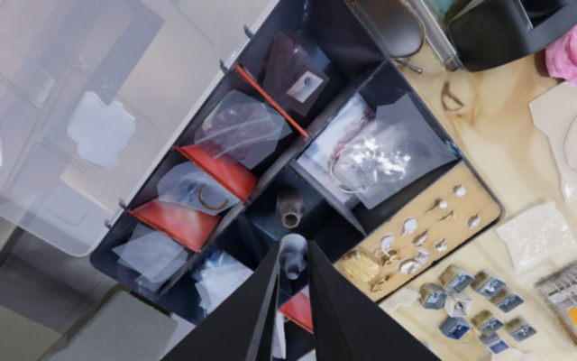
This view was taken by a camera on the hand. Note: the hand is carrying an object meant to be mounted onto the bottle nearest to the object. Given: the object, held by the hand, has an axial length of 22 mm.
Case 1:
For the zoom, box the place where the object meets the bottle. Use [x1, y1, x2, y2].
[240, 180, 340, 280]
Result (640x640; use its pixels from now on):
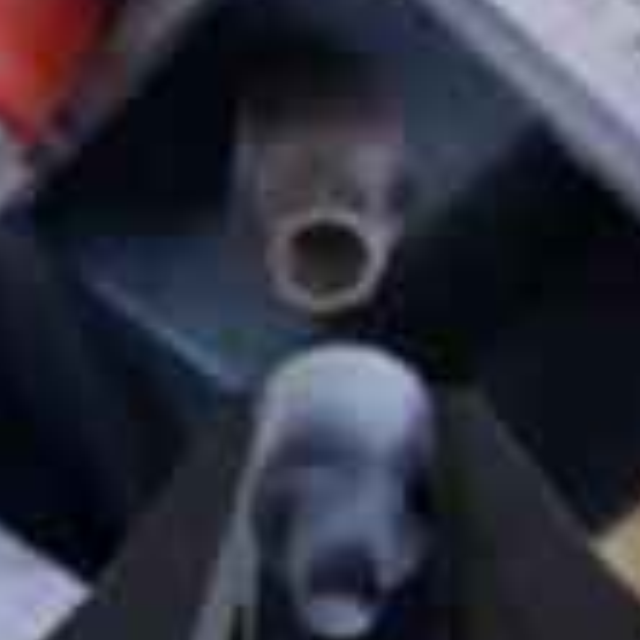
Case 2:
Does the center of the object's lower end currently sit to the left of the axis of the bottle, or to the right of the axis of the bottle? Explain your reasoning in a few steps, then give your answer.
Leading end at (347, 423), bottle at (326, 259)
Gap along the axis ≈ 22.0 mm
Pushed straight on, it lands at (339, 291)
Its miss has a component of 11.7 px right
Scale that way ≈ 9.24 px/mm
Offset = 11.7 / 9.24 = 1.3 mm
Answer: right
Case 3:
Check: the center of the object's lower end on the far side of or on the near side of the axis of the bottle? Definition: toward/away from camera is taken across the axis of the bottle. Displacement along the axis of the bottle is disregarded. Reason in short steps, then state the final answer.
Leading end at (347, 423), bottle at (326, 259)
Gap along the axis ≈ 22.0 mm
Pushed straight on, it lands at (339, 291)
Its miss has a component of 32.4 px to the far side
Scale that way ≈ 8.09 px/mm
Offset = 32.4 / 8.09 = 4.0 mm
Answer: far side
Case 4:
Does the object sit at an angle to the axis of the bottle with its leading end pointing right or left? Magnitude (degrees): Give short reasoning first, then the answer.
Leading end at (347, 423)
20 mm back along its center line: (340, 592)
If it were straight, that would be at (357, 595)
The difference has a component of 16.6 px left
At about 13.29 px/mm, that's 16.6 / 13.29 = 1.2 mm
Its tail end leans asin(1.2 / 20) = 3° that way, so its leading end points right
Answer: right, 3°
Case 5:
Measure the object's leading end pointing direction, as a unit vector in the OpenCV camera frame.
[0.05, -0.31, 0.95]
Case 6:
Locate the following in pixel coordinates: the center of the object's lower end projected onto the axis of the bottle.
(331, 386)
